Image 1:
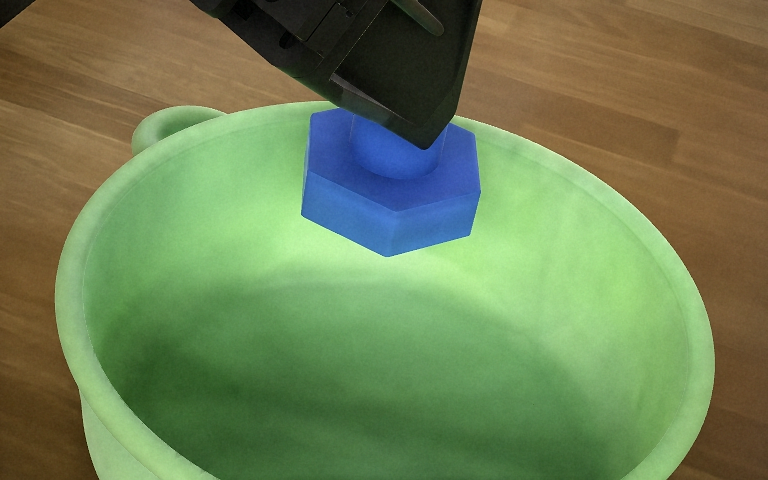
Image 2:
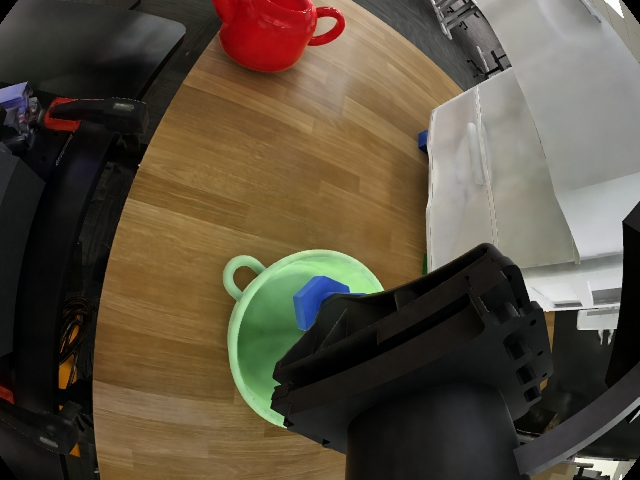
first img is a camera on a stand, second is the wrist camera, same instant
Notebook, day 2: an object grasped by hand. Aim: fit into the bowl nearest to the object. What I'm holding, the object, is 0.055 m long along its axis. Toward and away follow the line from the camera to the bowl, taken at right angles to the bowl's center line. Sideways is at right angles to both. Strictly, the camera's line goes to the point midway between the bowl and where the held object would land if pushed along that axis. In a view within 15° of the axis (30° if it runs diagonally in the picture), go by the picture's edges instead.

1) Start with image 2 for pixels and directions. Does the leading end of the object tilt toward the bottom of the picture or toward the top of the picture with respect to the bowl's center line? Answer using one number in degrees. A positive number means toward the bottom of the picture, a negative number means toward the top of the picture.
0
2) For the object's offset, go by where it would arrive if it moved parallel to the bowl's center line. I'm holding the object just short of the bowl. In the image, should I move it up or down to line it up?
down
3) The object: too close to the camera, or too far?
Too close
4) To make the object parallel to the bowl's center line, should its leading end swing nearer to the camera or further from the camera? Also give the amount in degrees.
further, 1°
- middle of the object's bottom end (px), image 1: (385, 196)
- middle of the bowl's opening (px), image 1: (390, 283)
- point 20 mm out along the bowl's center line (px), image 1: (402, 218)
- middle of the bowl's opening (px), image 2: (326, 345)
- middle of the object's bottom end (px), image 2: (319, 306)
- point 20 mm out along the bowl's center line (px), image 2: (340, 350)
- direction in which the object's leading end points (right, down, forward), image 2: [-0.52, 0.15, 0.84]
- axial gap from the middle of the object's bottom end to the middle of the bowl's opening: 0.7 mm
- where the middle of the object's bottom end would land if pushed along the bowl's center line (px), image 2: (318, 306)
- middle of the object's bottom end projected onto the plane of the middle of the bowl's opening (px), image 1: (385, 198)
